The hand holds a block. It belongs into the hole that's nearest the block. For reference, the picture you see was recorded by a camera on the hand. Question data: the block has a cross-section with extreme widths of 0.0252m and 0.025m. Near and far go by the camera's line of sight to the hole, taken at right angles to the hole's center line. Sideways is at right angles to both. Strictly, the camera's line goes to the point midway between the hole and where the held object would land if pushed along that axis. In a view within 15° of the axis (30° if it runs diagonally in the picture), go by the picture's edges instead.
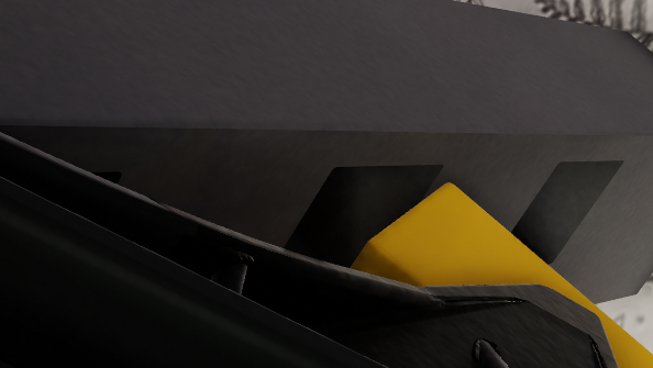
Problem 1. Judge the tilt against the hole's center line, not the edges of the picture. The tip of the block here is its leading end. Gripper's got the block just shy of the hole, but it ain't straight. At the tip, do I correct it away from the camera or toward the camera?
Away
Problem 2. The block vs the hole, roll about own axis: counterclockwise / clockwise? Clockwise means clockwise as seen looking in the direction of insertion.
counterclockwise
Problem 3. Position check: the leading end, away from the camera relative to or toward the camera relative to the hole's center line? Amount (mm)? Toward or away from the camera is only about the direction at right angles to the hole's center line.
0 mm
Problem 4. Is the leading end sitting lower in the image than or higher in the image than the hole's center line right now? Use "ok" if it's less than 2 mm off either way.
ok
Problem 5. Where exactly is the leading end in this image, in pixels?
[374, 259]
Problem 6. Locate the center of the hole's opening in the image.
[347, 236]
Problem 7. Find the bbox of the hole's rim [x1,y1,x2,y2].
[241, 164, 444, 314]
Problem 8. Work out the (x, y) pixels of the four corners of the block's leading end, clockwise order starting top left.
[367, 239], [449, 178], [381, 276], [297, 344]
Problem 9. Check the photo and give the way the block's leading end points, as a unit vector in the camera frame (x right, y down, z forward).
[-0.76, -0.65, 0.06]
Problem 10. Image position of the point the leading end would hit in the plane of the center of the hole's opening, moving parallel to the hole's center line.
[350, 234]
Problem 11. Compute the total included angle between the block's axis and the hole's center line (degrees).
16°
